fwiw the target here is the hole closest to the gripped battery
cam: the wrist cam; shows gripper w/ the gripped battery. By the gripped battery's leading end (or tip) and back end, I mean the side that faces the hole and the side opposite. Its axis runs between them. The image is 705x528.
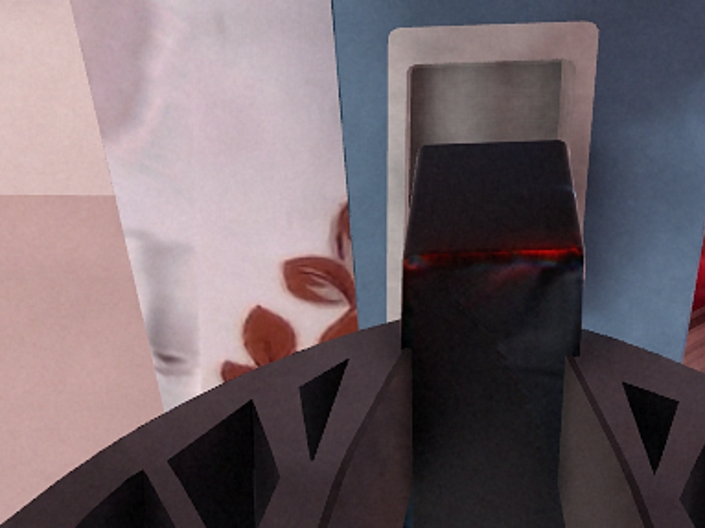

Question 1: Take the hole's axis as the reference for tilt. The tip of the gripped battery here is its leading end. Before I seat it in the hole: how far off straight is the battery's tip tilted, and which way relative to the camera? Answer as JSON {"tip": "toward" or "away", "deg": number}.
{"tip": "away", "deg": 15}

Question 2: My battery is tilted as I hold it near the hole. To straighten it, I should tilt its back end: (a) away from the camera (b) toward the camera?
a

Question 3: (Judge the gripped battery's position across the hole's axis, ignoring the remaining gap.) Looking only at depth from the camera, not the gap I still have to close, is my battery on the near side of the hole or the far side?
It's on the far side.

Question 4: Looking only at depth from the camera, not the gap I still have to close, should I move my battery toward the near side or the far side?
Toward the near side.

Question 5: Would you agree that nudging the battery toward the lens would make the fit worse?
No
